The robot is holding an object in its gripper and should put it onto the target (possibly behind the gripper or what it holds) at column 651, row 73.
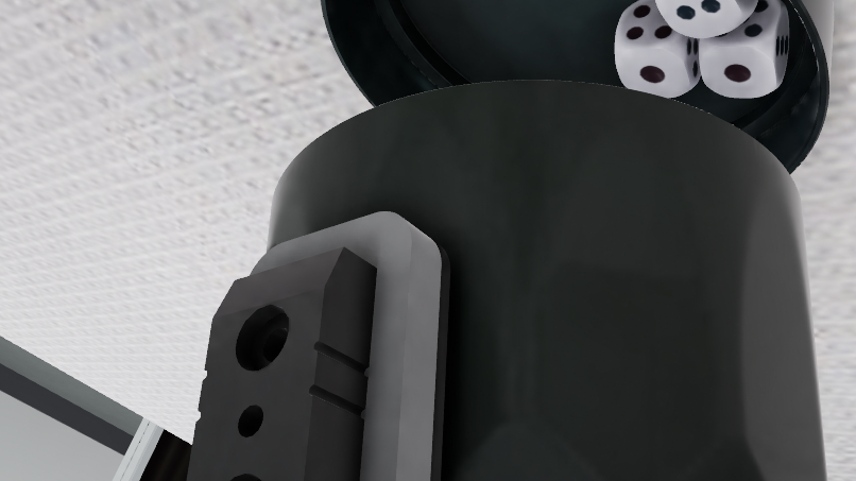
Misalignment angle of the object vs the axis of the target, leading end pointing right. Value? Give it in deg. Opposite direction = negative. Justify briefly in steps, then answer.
Leading end at [535, 243]
30 mm back along its center line: [533, 444]
If it were straight, that would be at [470, 434]
The difference has a component of 62.7 px right
At about 7.66 px/mm, that's 62.7 / 7.66 = 8.2 mm
Its tail end leans asin(8.2 / 30) = 16° that way, so its leading end points left
Answer: -16
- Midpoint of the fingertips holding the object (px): [534, 362]
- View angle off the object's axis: 61 degrees
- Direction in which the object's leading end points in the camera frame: [0.02, -0.90, 0.44]
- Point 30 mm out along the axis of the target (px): [603, 231]
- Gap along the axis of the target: 35.0 mm
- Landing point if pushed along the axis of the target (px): [597, 60]
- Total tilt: 16 degrees
